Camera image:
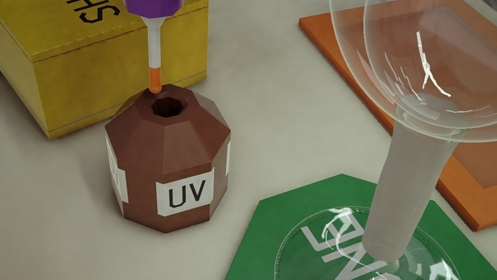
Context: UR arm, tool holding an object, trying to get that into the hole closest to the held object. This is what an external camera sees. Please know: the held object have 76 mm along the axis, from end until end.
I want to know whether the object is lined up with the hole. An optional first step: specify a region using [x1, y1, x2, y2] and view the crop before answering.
[100, 20, 210, 130]
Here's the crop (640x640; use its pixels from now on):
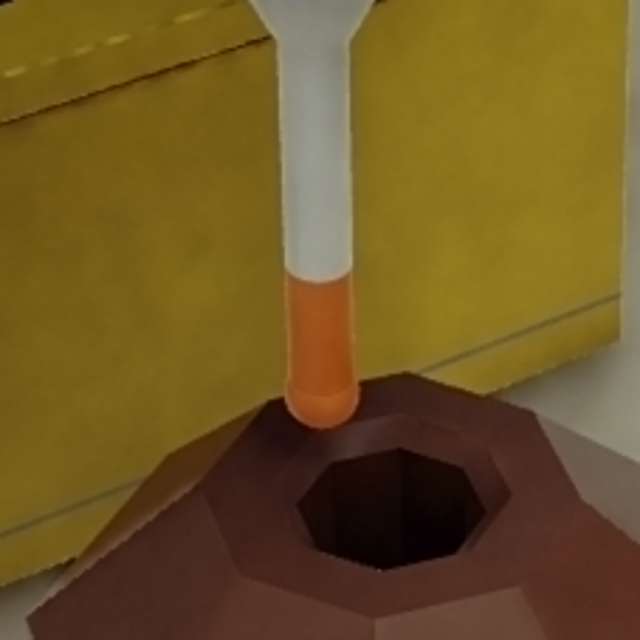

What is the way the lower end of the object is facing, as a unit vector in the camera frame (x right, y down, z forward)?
[-0.09, 0.73, 0.67]

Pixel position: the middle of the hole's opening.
(390, 490)

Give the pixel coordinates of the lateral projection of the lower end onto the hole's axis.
(389, 454)

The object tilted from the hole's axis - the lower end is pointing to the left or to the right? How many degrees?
1° left

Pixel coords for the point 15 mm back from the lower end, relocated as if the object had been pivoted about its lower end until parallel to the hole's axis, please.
(312, 223)

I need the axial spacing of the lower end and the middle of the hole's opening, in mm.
2.9

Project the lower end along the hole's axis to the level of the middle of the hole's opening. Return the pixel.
(324, 456)

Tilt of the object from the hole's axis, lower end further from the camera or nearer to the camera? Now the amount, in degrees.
1° nearer

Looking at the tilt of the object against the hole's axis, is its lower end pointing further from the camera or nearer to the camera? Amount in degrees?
1° nearer

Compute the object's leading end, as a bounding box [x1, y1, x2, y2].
[288, 399, 356, 441]

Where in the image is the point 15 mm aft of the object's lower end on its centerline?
(317, 220)

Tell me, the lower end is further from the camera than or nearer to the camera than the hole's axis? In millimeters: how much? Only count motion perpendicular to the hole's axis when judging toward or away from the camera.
3.6 mm further

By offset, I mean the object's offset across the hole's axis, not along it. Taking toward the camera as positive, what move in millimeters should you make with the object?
3.6 mm

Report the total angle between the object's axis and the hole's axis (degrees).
2
